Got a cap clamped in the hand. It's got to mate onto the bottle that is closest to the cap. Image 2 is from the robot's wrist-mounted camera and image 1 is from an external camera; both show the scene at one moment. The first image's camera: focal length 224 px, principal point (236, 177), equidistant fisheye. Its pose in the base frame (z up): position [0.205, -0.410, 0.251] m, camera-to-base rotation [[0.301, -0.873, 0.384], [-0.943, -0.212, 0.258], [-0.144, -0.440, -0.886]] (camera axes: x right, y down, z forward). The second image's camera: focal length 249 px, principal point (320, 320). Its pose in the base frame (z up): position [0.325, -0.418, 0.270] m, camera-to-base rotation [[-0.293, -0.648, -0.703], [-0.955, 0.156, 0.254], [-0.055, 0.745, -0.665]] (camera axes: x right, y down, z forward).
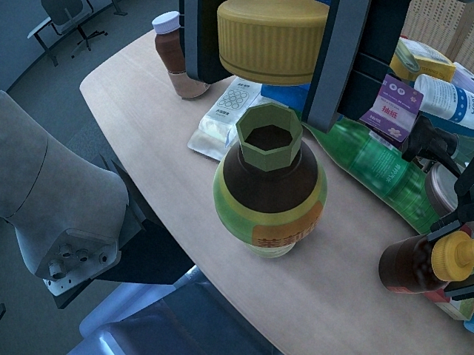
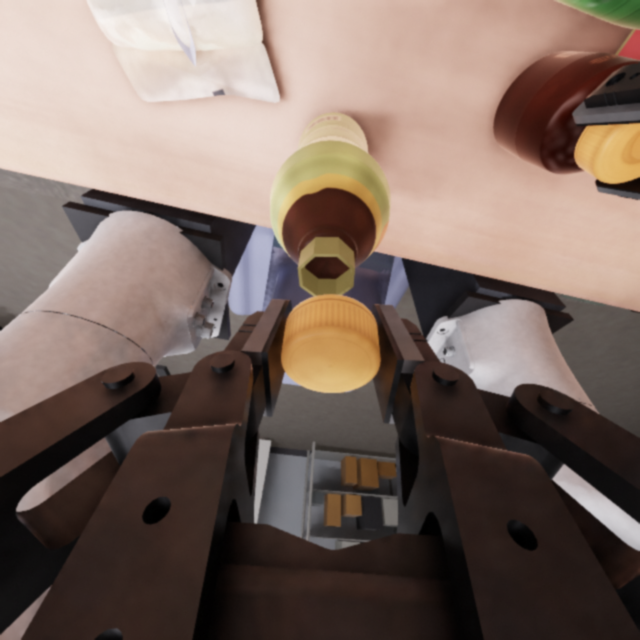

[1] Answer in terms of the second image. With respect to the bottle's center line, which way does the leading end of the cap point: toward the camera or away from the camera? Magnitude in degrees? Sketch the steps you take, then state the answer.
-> Leading end at (330, 329)
10 mm back along its center line: (330, 351)
If it were straight, that would be at (330, 353)
The difference has a component of 2.3 px toward the camera
At about 1.76 px/mm, that's 2.3 / 1.76 = 1.3 mm
Its back end leans asin(1.3 / 10) = 7° that way, so its leading end points away from the camera
Answer: 7 degrees away
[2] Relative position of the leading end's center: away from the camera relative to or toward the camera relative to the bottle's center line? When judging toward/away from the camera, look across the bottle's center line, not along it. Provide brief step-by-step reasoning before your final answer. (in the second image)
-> The second image: leading end at (330, 329), bottle at (326, 277)
The first image: leading end at (276, 57), bottle at (268, 126)
Let g be the gap along the axis, d the offset away from the second image's camera, and s the offset to the right in the second image
s ≈ 2.8 mm
In the second image it looks 17.9 mm out along the axis: 0.62 g + 0.78 d - 0.02 s = 17.9
In the first image it looks 19.8 mm out along the axis: 0.63 g - 0.65 d - 0.42 s = 19.8
Solving: g = 31.3 mm, d = -1.9 mm
Answer: toward
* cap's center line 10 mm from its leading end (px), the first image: (277, 25)
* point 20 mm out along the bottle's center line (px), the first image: (266, 87)
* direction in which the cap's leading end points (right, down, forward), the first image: [0.07, 0.54, 0.84]
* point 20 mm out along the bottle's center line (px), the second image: (324, 310)
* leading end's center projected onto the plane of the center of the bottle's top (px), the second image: (332, 274)
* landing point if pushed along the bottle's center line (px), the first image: (277, 125)
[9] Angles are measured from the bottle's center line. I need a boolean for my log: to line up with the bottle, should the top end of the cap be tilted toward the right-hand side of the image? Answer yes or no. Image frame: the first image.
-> no
